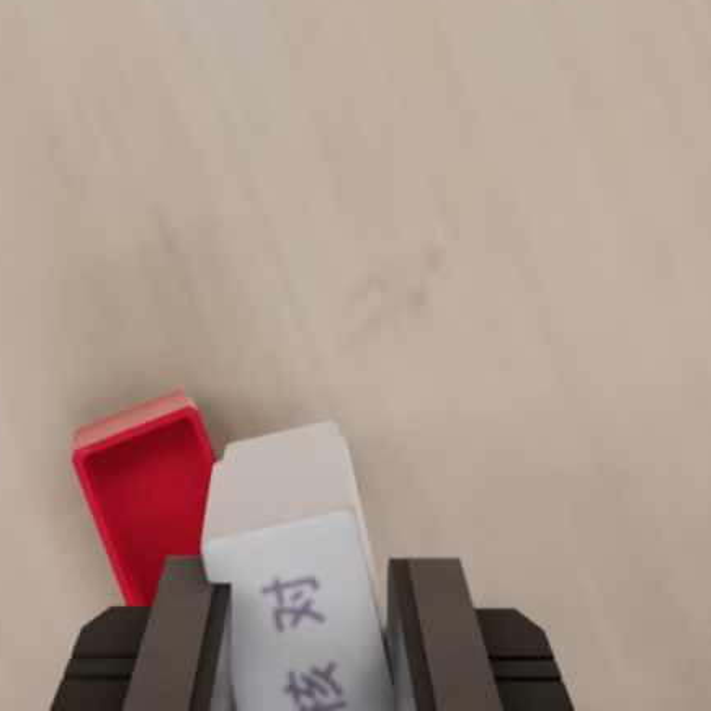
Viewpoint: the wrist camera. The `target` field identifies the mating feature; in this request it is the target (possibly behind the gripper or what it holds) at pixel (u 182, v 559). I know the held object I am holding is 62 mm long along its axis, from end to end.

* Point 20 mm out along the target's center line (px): [191, 595]
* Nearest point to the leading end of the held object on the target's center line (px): [183, 566]
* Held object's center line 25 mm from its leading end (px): [311, 607]
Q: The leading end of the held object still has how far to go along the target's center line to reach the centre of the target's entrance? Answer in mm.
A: Unclear when looking along the axis: about 0 to 17 mm. A side view would settle it.
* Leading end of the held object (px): [309, 561]
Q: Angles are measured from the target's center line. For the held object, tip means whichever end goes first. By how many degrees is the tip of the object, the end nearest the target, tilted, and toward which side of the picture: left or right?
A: 7° to the right
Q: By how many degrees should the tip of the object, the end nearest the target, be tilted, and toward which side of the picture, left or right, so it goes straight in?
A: 7° to the left
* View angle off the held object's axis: 12°
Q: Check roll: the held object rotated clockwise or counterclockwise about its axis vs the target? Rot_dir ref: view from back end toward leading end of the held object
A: Clockwise
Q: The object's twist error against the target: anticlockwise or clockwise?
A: The twist error is clockwise.
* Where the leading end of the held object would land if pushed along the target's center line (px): [305, 555]
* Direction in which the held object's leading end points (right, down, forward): [-0.01, 0.03, 1.00]
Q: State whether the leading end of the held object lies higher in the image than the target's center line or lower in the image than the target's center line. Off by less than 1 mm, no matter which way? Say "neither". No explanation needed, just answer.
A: neither
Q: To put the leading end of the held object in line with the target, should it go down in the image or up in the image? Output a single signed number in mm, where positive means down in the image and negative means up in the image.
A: 0
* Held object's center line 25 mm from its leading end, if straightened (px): [338, 608]
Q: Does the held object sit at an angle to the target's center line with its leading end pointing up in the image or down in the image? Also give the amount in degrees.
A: 0°
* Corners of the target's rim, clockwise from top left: [77, 457], [191, 412], [284, 661], [172, 707]
